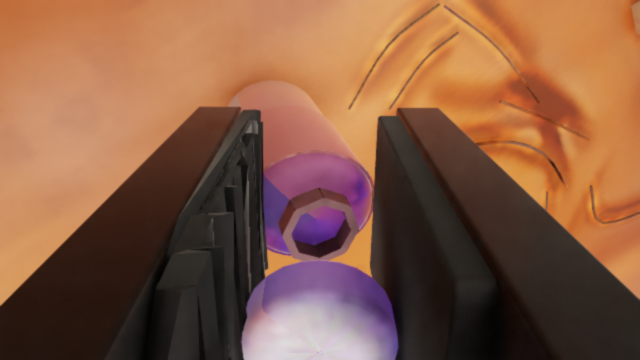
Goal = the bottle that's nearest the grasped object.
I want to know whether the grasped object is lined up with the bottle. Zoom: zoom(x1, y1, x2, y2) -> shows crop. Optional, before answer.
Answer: zoom(110, 60, 410, 360)
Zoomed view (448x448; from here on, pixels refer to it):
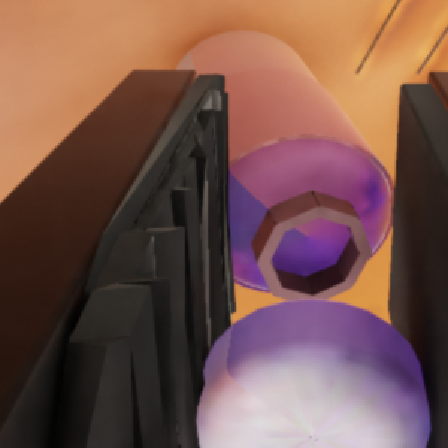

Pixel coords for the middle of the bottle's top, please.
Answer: (316, 257)

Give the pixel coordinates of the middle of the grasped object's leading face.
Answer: (312, 375)

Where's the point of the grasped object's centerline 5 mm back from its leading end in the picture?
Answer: (313, 416)

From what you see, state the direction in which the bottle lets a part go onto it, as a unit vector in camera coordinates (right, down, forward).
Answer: [-0.25, -0.46, 0.85]

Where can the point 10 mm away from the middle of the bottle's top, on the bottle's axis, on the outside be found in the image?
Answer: (340, 310)

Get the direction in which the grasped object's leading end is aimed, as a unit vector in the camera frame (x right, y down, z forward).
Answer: [-0.01, -0.39, 0.92]

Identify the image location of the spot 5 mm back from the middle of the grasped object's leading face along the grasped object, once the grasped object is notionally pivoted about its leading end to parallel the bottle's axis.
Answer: (328, 419)

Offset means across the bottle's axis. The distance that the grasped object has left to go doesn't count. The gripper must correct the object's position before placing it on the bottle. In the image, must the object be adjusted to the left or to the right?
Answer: To the right

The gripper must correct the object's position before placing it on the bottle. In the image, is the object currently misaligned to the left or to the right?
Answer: To the left

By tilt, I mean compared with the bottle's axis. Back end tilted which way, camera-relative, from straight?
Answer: Toward the camera.

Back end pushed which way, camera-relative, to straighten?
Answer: Away from the camera.

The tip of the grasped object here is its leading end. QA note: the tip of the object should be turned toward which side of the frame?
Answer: Left

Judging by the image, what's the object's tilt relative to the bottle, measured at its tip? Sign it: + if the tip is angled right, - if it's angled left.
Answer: 11°

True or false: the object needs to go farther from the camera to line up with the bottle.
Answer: True
